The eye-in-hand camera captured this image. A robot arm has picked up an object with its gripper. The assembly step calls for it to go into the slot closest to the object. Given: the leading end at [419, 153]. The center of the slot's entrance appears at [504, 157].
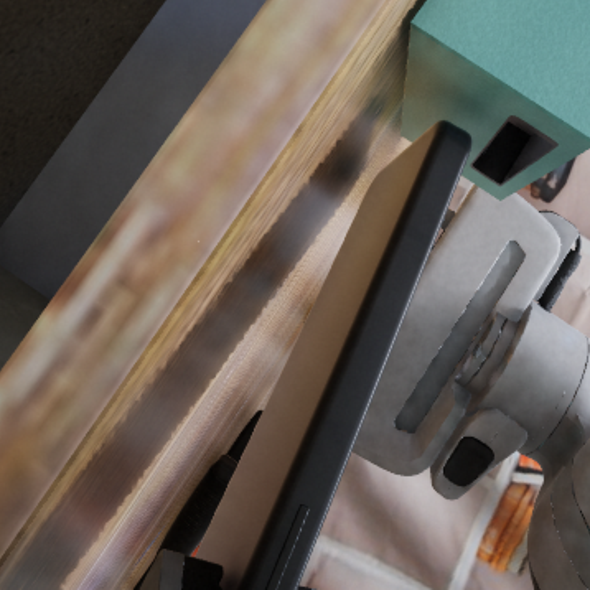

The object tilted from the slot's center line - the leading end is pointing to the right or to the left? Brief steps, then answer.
Leading end at [419, 153]
50 mm back along its center line: [362, 285]
If it were straight, that would be at [338, 274]
The difference has a component of 26.9 px to the right
At about 3.03 px/mm, that's 26.9 / 3.03 = 8.9 mm
Its rear end leans asin(8.9 / 50) = 10° that way, so its leading end points to the left
Answer: Left
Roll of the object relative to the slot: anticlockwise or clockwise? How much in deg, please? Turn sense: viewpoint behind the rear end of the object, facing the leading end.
12° clockwise
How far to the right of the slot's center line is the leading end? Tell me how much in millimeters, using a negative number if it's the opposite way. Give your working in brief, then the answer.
Leading end at [419, 153], slot at [504, 157]
Gap along the axis ≈ 15.2 mm
Pushed straight in, it lands at [442, 119]
Its miss has a component of 72.8 px to the left
Scale that way ≈ 2.77 px/mm
Offset = 72.8 / 2.77 = 26.3 mm
Answer: -26.3
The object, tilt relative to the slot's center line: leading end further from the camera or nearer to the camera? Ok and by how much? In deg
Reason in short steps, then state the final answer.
If it were straight, the object would be seen about 80° from end-on
It's seen about 67° from end-on
Its rear end leans 80 - 67 = 13° nearer to the camera, so its leading end points further from the camera
Answer: 13° further
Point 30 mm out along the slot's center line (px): [460, 228]
